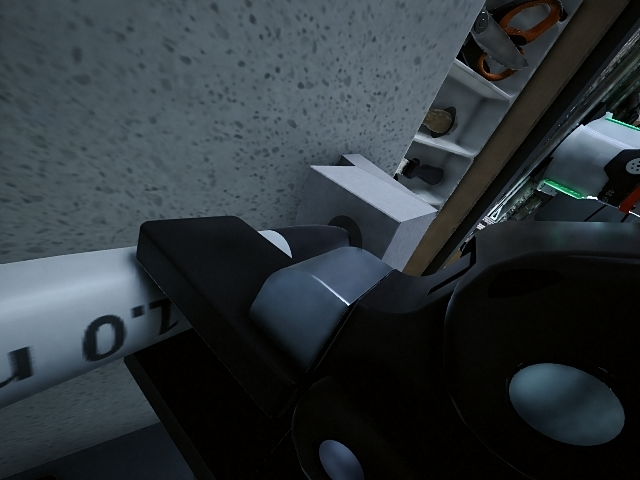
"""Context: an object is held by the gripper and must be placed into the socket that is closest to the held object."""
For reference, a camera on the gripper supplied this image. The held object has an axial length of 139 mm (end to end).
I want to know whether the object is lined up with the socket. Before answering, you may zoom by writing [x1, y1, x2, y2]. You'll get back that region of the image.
[220, 170, 390, 340]
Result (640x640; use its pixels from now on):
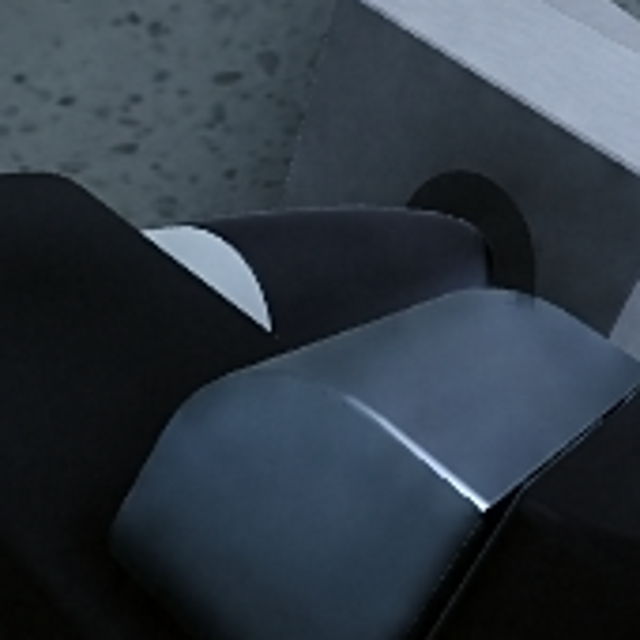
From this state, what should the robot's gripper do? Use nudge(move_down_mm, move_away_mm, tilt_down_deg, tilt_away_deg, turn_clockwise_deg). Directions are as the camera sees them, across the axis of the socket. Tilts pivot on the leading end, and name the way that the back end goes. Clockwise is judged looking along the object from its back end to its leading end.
nudge(0.3, 0.2, 0, 14, 0)
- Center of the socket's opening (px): (459, 268)
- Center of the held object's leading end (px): (451, 268)
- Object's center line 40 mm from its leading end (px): (265, 321)
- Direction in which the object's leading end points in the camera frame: [0.52, -0.13, 0.84]
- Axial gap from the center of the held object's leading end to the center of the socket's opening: 1.9 mm
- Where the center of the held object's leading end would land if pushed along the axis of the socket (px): (460, 265)
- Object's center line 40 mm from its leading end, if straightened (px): (205, 343)
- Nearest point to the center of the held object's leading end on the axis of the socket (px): (450, 270)
